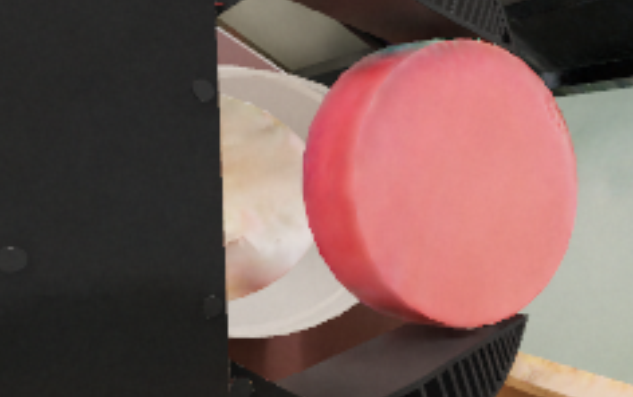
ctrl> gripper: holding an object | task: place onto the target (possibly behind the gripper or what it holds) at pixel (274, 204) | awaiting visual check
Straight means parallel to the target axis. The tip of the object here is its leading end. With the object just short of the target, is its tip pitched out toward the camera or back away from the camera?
Out toward the camera
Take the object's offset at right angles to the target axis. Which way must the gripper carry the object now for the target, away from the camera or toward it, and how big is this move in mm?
Toward the camera, 32 mm.
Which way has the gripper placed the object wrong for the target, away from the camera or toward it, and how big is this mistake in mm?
Away from the camera, 32 mm.
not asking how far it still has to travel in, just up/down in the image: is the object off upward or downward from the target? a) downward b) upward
b
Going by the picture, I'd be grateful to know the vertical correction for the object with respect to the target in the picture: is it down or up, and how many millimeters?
Down, 6 mm
